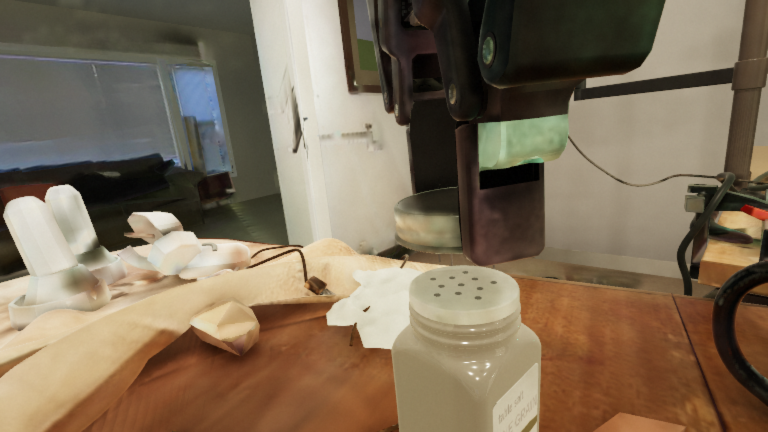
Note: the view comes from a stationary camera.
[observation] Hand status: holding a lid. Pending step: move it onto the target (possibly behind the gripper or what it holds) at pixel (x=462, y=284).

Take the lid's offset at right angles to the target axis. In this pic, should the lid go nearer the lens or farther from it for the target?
Farther

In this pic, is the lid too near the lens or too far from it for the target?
Too near

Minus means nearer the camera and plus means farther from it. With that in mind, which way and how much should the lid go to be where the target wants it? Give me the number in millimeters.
+3.1 mm

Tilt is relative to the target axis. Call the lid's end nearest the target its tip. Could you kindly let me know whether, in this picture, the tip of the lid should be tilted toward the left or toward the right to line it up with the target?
The tip should be tilted toward the left.
